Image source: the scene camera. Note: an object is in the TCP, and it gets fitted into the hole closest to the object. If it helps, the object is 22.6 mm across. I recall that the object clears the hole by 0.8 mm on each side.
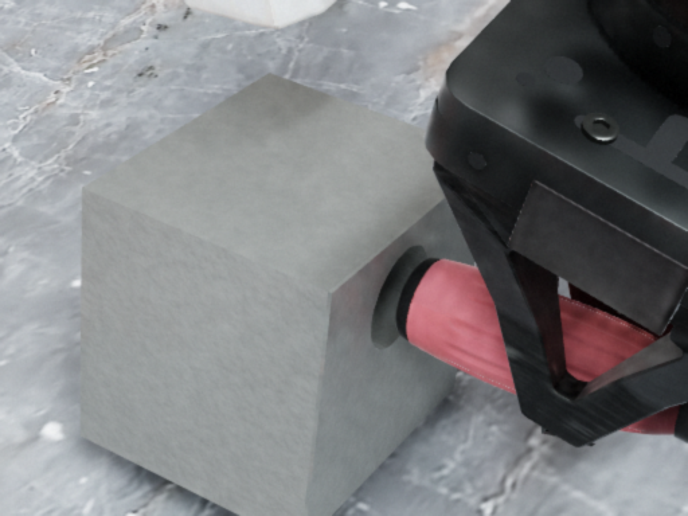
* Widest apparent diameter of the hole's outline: 112 px
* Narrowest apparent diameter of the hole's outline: 39 px

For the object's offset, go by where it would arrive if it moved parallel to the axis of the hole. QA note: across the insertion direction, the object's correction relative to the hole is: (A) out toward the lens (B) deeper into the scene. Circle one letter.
B

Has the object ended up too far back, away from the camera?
No

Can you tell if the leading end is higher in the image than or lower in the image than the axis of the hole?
Higher

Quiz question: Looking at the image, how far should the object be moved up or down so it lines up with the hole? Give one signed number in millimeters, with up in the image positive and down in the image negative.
-2 mm
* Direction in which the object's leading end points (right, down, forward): [-0.86, -0.34, 0.39]
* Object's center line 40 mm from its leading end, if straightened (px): [580, 364]
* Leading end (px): [410, 294]

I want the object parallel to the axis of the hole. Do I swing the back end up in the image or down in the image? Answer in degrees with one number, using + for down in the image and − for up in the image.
1
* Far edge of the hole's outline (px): [417, 304]
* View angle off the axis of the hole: 69°
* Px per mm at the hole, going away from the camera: 1.6
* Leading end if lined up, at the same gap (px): [409, 301]
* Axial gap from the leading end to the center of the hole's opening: 0.002 m
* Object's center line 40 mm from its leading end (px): [581, 361]
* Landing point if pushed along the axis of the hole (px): [400, 290]
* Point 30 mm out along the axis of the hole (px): [524, 349]
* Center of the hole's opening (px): [399, 297]
